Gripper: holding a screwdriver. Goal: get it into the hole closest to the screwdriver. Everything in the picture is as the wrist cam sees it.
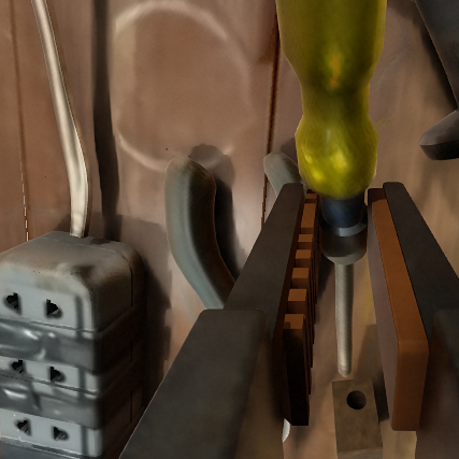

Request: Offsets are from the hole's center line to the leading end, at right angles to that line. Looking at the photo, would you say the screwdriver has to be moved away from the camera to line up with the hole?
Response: No
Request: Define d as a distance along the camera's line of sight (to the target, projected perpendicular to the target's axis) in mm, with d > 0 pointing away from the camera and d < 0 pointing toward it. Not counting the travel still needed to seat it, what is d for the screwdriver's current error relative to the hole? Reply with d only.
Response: 6
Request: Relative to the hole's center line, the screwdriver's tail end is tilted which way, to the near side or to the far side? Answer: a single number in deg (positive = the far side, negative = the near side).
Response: -3
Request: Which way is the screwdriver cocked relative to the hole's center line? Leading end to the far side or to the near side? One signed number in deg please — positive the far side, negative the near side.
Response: 3
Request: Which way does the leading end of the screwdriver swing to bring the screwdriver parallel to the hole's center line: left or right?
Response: Right
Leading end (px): [345, 375]
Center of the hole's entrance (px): [356, 400]
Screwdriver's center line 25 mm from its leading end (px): [345, 342]
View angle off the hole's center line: 20 deg
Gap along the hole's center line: 0.007 m
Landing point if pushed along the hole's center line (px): [345, 383]
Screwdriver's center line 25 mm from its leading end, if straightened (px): [341, 339]
